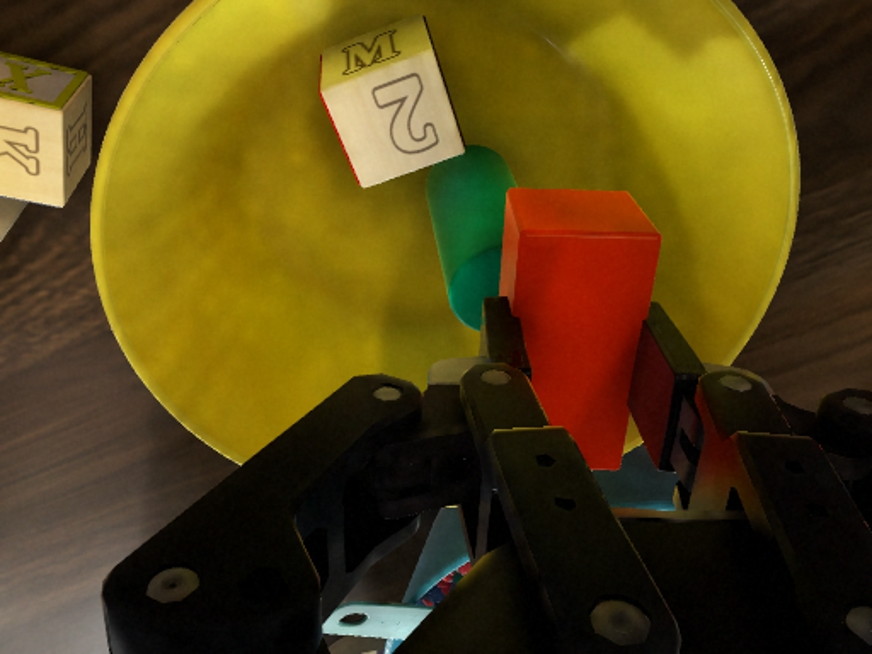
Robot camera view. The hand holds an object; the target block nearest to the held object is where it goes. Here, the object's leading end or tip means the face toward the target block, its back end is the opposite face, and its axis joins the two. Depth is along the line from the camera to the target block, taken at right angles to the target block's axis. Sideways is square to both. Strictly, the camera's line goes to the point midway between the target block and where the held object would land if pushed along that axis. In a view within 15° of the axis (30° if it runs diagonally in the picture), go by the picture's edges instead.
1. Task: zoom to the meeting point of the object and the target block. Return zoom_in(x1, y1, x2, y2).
zoom_in(350, 110, 680, 440)
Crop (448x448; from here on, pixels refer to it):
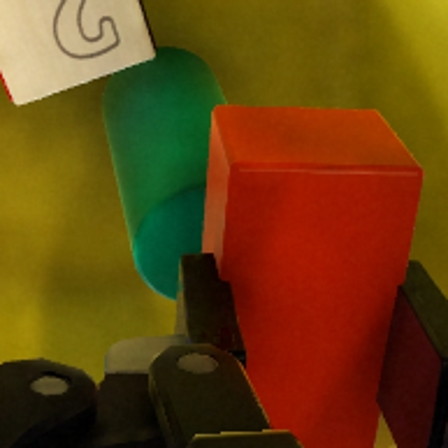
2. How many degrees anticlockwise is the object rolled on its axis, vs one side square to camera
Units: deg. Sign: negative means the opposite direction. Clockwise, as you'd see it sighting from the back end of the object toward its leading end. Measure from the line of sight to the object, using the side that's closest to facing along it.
-22
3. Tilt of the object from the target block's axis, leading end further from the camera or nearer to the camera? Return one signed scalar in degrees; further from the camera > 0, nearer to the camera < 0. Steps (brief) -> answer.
If it were straight, the object would be seen about 39° from end-on
It's seen about 27° from end-on
Its back end leans 39 - 27 = 12° nearer to the camera, so its leading end points further from the camera
Answer: 12
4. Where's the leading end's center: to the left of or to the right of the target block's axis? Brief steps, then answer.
Leading end at (277, 261), target block at (207, 247)
Gap along the axis ≈ 8.2 mm
Pushed straight on, it lands at (267, 236)
Its miss has a component of 60.4 px to the right
Scale that way ≈ 5.25 px/mm
Offset = 60.4 / 5.25 = 11.5 mm
Answer: right
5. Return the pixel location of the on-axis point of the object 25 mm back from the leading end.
(299, 328)
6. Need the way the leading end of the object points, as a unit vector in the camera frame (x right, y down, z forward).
[0.00, -0.47, 0.89]
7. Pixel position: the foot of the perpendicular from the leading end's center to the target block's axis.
(215, 272)
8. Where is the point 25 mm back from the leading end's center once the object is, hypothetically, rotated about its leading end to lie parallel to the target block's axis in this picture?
(313, 349)
